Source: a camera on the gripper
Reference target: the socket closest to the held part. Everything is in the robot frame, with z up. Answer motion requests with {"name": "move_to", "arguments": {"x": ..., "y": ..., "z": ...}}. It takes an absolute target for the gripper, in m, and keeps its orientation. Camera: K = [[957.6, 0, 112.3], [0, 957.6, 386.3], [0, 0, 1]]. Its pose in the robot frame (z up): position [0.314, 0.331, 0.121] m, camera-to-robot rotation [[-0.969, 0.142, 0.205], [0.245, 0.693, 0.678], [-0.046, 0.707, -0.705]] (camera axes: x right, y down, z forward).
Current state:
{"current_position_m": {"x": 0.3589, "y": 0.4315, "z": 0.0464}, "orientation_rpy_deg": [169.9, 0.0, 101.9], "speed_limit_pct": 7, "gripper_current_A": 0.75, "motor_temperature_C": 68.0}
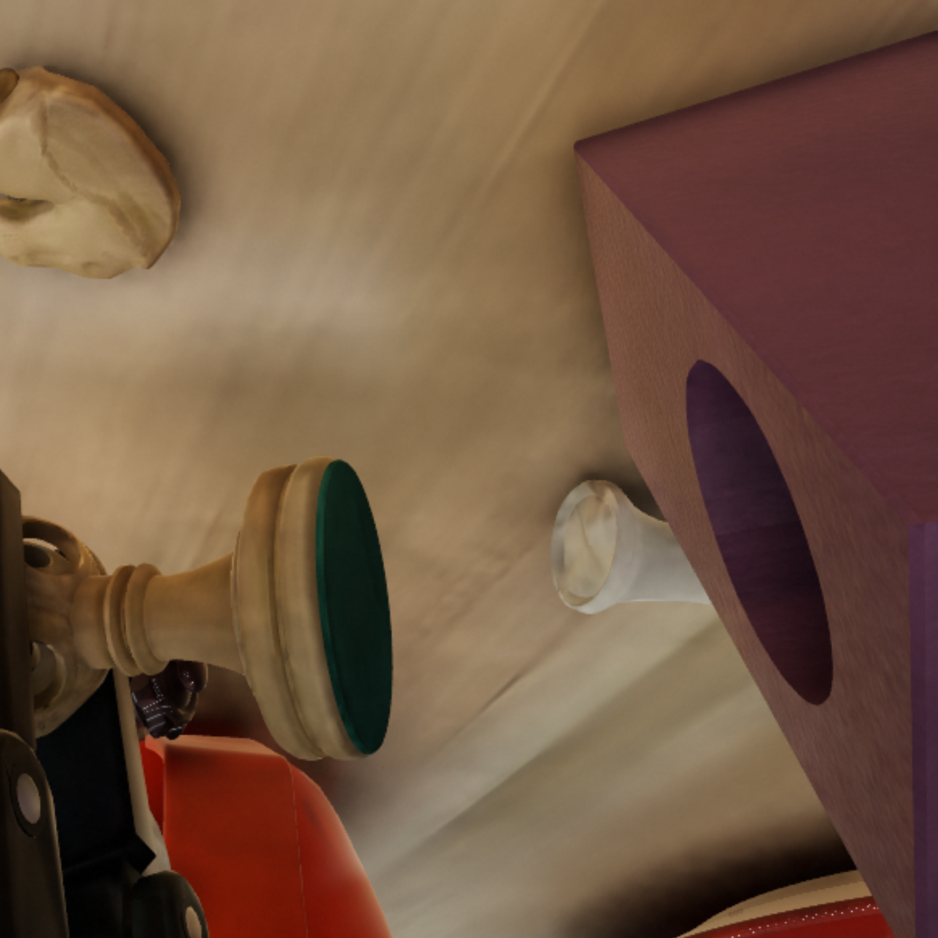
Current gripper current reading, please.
0.75 A
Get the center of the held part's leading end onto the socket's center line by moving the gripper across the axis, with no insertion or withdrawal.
{"name": "move_to", "arguments": {"x": 0.3579, "y": 0.4380, "z": 0.0416}}
